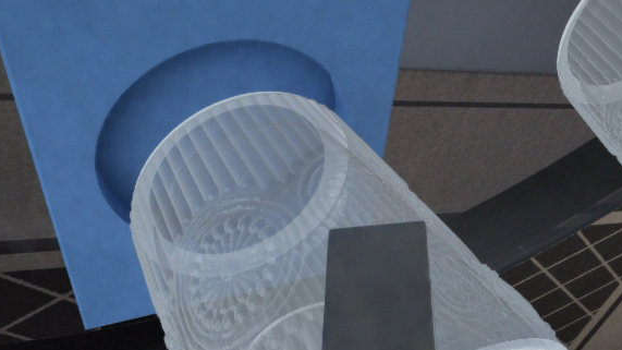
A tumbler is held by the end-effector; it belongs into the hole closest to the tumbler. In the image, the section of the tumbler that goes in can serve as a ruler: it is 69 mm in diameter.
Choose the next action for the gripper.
Tilt the tumbler's back end 6.8° to the left, pivoting on its leading end. Shift the tumbler 7.4 mm toward the viewer. Then slide it straight in.
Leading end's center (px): (241, 184)
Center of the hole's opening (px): (228, 154)
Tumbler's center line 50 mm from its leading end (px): (317, 309)
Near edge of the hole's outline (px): (186, 50)
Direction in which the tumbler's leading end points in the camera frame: [-0.45, -0.66, 0.61]
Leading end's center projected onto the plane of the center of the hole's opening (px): (235, 171)
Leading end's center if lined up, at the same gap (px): (233, 167)
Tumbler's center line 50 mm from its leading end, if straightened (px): (295, 319)
